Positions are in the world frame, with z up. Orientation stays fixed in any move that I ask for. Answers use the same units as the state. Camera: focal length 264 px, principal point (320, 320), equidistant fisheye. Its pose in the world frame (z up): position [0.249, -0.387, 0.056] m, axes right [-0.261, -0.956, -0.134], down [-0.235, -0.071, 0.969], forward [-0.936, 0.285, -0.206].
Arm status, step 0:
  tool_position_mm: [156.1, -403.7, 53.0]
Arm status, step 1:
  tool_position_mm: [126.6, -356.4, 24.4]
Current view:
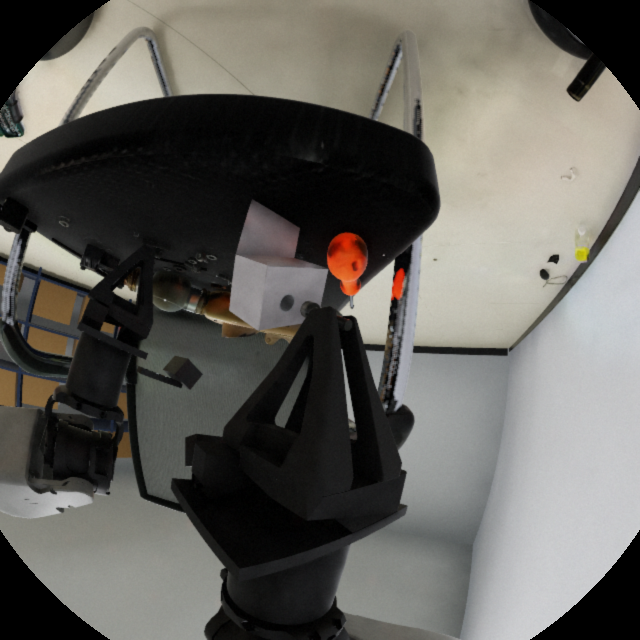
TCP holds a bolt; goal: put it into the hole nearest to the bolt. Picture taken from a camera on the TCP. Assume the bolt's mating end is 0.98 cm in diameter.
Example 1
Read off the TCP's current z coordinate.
24.4 mm
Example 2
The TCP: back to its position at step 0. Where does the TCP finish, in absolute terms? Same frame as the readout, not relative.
[156.1, -403.7, 53.0]
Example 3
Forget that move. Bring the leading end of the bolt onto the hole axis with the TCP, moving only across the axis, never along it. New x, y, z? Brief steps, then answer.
Now at [126.6, -356.4, 24.4]
Move by [3.3, 1.8, 1.7]
x: 126.6 + 3.3 = 129.9
y: -356.4 + 1.8 = -354.6
z: 24.4 + 1.7 = 26.1
Answer: [129.9, -354.6, 26.1]
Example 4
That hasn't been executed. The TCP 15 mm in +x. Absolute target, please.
[141.6, -356.4, 24.4]
